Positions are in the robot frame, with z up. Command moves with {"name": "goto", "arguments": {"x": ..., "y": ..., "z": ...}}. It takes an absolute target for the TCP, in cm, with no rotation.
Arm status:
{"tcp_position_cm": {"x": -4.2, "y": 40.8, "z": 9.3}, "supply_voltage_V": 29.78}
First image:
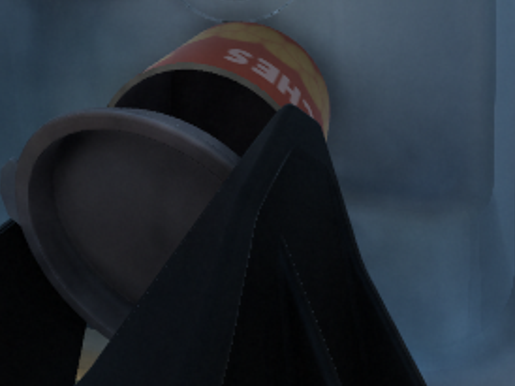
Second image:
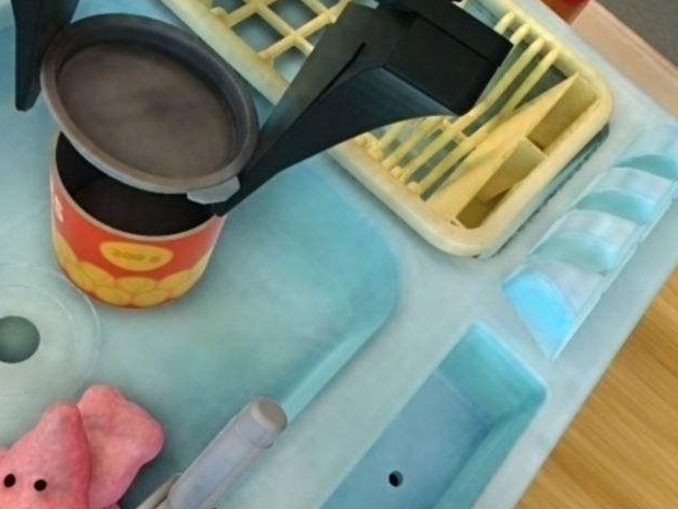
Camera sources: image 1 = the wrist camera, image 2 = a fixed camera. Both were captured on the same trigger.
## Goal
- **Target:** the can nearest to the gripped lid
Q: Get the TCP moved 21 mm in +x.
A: {"name": "goto", "arguments": {"x": -2.1, "y": 40.8, "z": 9.3}}

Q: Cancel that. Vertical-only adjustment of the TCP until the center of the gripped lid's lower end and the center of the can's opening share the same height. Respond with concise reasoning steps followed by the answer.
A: Now at {"x": -4.2, "y": 40.8, "z": 9.3}
Move by {"x": 0.0, "y": 0.0, "z": -2.6}
x: -4.2 + 0.0 = -4.2
y: 40.8 + 0.0 = 40.8
z: 9.3 - 2.6 = 6.7
Final answer: {"name": "goto", "arguments": {"x": -4.2, "y": 40.8, "z": 6.7}}
